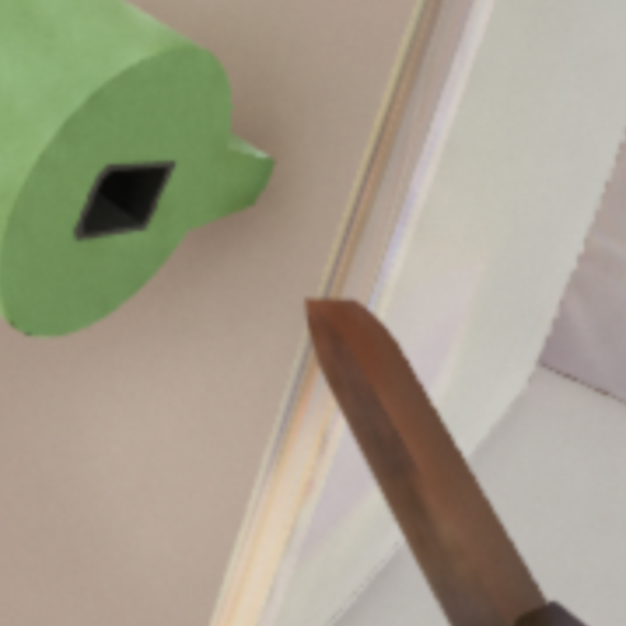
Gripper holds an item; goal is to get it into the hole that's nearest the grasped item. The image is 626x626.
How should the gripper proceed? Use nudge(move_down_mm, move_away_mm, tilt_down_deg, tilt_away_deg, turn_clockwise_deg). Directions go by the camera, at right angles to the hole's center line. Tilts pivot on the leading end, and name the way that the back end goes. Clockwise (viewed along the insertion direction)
nudge(4.9, 10.1, -27, 4, 0)
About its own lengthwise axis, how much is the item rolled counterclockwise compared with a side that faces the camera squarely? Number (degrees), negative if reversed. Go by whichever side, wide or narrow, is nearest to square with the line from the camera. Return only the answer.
30
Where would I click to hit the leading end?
(328, 299)
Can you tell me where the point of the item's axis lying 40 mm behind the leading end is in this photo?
(479, 580)
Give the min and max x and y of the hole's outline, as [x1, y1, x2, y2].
[82, 167, 166, 233]
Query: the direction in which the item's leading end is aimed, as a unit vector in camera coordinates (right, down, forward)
[-0.46, -0.81, 0.36]
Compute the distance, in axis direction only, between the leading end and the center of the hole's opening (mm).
38 mm
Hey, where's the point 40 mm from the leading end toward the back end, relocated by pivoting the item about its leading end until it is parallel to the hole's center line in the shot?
(595, 472)
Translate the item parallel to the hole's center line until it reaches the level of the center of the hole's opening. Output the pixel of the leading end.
(116, 152)
